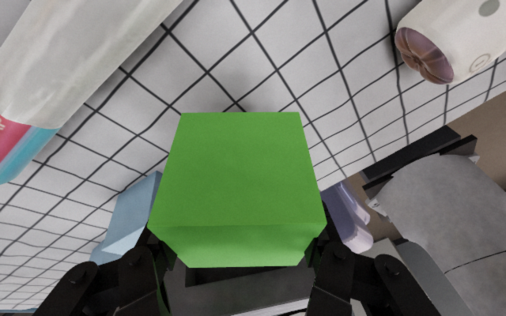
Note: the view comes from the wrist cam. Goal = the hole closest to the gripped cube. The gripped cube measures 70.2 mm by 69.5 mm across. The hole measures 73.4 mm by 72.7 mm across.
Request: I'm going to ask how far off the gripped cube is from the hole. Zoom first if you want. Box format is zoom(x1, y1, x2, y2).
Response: zoom(130, 56, 390, 316)
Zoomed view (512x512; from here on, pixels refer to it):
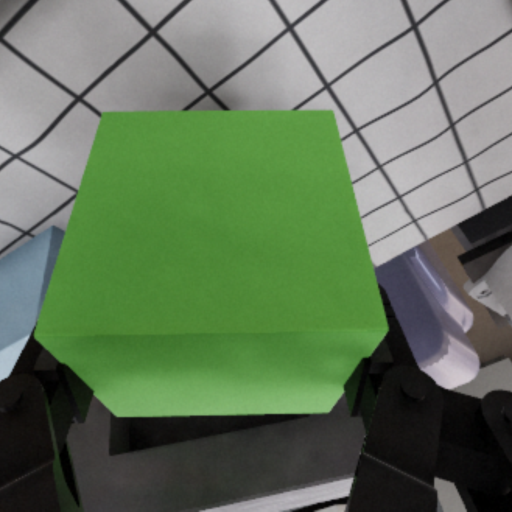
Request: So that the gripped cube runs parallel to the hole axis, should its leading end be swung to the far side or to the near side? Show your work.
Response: If it were straight, the gripped cube would be seen about 28° from end-on
It's seen about 24° from end-on
Its tail end leans 28 - 24 = 4° to the near side, so its leading end points to the far side
=> Near side
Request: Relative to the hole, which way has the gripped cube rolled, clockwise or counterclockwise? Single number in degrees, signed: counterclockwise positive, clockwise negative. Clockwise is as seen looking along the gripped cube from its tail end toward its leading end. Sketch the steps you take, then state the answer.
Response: Across its leading end, its midline runs from (132, 316) to (315, 313)
Matched to the hole, that would run from (131, 330) to (312, 300)
So it's rolled about 9° clockwise
=> -9
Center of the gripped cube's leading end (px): (224, 315)
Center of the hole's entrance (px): (201, 340)
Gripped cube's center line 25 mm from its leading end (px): (222, 284)
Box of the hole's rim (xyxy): [108, 257, 310, 456]
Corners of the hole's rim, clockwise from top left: (116, 280), (268, 257), (310, 416), (108, 456)
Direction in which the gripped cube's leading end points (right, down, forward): [-0.01, 0.63, 0.77]
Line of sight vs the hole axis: 25°
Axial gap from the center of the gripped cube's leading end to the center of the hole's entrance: 21.7 mm
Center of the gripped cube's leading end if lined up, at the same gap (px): (197, 315)
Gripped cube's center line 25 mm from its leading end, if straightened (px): (220, 279)
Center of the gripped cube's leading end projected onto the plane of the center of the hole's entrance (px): (226, 340)
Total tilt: 4°
